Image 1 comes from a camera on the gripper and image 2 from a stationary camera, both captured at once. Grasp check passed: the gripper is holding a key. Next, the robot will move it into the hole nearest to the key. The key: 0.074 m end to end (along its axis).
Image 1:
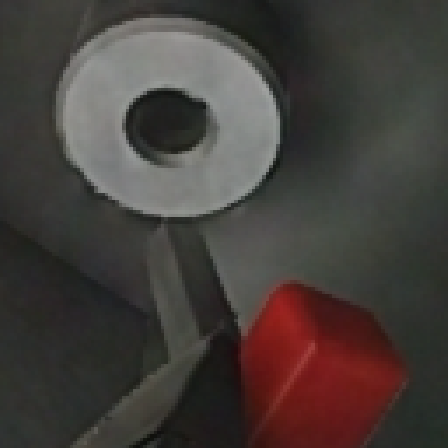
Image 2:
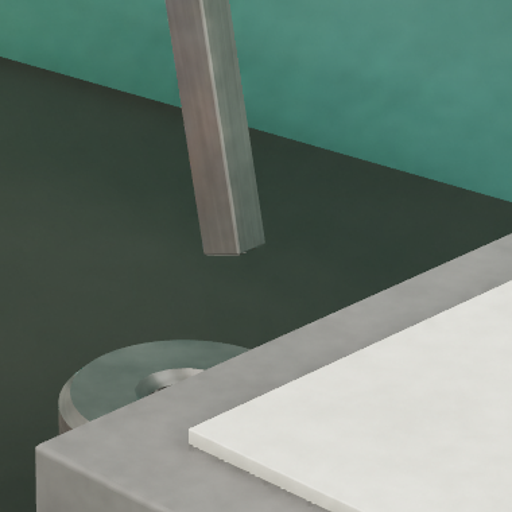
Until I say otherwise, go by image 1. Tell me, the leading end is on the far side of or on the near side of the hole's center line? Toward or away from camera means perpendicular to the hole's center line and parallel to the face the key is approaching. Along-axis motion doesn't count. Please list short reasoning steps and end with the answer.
Image 1: leading end at [173, 244], hole at [171, 128]
Image 2: leading end at [234, 250], hole at [186, 391]
Let g be the gap along the axis, d the offset away from image 1's camera, and s the offset to the right in image 1
s ≈ 3.4 mm
In image 1 it looks 19.5 mm out along the axis: 0.51 g + 0.86 d - 0.01 s = 19.5
In image 2 it looks 23.9 mm out along the axis: 0.89 g - 0.12 d + 0.44 s = 23.9
Solving: g = 26.1 mm, d = 7.2 mm
Answer: far side

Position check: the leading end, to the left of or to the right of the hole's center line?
right

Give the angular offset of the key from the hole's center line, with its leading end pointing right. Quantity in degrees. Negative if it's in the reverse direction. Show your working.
Leading end at [173, 244]
30 mm back along its center line: [200, 330]
If it were straight, that would be at [158, 361]
The difference has a component of 37.1 px right
At about 6.98 px/mm, that's 37.1 / 6.98 = 5.3 mm
Its tail end leans asin(5.3 / 30) = 10° that way, so its leading end points left
Answer: -10

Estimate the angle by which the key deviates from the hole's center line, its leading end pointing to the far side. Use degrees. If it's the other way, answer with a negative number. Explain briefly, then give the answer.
Leading end at [173, 244]
30 mm back along its center line: [200, 330]
If it were straight, that would be at [158, 361]
The difference has a component of 32.2 px to the near side
At about 5.02 px/mm, that's 32.2 / 5.02 = 6.4 mm
Its tail end leans asin(6.4 / 30) = 12° that way, so its leading end points to the far side
Answer: 12
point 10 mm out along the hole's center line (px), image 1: [166, 156]
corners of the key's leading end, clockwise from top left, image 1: [163, 215], [205, 234], [183, 272], [141, 254]
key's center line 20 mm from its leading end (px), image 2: [217, 134]
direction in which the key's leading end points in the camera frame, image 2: [0.15, 0.96, 0.25]
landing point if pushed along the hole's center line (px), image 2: [232, 388]
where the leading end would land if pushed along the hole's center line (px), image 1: [184, 163]

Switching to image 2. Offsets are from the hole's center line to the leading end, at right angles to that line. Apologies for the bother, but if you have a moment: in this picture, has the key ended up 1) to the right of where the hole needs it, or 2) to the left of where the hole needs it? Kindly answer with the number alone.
1

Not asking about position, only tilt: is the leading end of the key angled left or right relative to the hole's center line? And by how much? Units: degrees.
9° right

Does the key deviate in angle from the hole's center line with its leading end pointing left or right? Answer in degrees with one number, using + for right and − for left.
9
